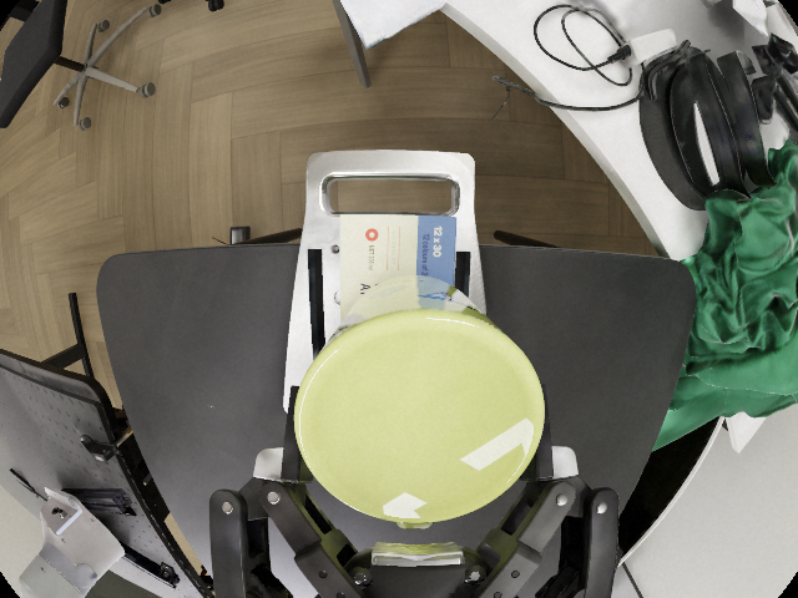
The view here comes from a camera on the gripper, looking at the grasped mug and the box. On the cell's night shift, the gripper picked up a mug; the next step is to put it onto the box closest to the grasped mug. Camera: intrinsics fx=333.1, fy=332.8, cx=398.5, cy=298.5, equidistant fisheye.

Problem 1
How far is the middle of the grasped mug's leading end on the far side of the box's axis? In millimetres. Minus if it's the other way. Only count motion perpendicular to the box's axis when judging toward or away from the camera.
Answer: -25

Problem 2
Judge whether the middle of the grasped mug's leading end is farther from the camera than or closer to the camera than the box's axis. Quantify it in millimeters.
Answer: 25 mm closer

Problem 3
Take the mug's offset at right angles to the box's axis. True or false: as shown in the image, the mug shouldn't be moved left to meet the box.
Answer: False

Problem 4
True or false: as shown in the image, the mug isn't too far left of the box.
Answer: True

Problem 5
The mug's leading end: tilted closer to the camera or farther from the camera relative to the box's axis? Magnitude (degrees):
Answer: 4 deg farther

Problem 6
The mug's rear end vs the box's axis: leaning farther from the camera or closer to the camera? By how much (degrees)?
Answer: 4 deg closer

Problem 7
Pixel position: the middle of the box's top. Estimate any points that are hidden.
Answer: [394, 370]

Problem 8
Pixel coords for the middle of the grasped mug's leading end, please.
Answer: [413, 348]

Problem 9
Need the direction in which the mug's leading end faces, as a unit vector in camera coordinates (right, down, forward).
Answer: [0.01, -0.17, 0.99]

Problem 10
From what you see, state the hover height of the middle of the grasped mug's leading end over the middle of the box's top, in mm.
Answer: 22

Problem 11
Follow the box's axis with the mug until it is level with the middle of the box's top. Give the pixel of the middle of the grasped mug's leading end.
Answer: [412, 335]
